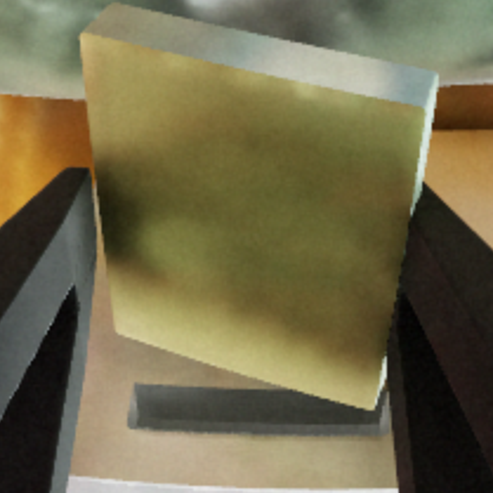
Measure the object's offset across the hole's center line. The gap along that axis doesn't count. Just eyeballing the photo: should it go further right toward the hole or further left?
It should go further right.
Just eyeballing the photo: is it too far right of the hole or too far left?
It's too far left.
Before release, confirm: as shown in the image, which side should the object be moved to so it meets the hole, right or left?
Right
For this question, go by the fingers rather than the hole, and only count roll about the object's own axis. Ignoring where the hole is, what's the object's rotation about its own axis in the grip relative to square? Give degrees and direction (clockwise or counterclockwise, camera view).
20.8° clockwise
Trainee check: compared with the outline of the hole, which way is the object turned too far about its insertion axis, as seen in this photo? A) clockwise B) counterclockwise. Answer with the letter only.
A
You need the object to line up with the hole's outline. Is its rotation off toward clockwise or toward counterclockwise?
It's off toward clockwise.
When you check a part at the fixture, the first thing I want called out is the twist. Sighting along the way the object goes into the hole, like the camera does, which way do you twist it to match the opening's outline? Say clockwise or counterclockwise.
counterclockwise
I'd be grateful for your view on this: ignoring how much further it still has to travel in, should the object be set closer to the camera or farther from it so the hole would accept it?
farther
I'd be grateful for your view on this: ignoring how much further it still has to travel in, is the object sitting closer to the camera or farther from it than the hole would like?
closer
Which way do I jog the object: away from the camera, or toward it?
away
